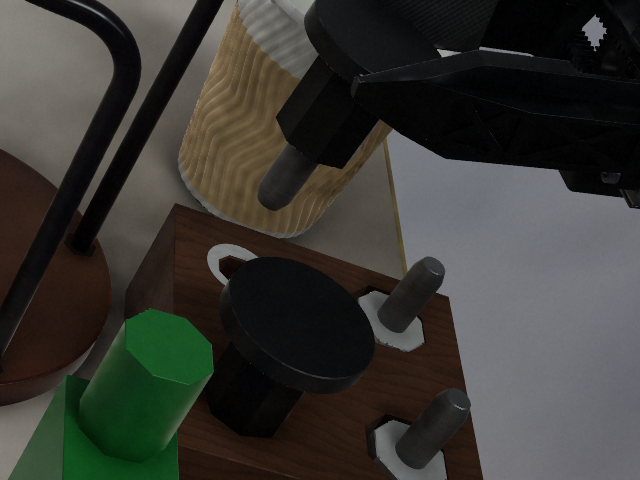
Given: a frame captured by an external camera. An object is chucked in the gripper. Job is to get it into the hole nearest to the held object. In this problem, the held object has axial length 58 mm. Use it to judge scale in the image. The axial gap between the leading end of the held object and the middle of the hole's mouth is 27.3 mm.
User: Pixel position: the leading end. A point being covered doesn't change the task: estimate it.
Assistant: (268,201)
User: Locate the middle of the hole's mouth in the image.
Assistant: (239,269)
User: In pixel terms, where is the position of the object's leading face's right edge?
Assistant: (280,210)
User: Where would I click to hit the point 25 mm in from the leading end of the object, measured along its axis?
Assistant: (316,135)
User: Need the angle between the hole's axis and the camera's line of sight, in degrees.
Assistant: 53.5
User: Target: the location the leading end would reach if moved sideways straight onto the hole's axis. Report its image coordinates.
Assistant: (281,200)
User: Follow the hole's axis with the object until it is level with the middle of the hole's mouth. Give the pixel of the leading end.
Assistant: (226,270)
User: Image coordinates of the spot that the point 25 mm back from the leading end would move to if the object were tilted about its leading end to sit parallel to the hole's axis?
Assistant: (309,133)
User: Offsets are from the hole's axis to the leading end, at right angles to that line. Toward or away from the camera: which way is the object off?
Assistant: Toward the camera
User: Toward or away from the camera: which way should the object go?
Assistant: Away from the camera
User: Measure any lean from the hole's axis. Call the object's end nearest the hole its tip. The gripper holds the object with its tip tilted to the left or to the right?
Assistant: The tip is tilted to the left.
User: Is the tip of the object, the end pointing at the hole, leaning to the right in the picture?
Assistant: No
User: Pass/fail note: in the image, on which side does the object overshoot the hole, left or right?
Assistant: Left
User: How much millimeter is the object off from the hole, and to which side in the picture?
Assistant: 2.9 mm to the left
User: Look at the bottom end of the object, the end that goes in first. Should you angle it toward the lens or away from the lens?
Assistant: away
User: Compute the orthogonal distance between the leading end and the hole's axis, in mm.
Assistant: 4.9
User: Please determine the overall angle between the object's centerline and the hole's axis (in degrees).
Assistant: 4.5
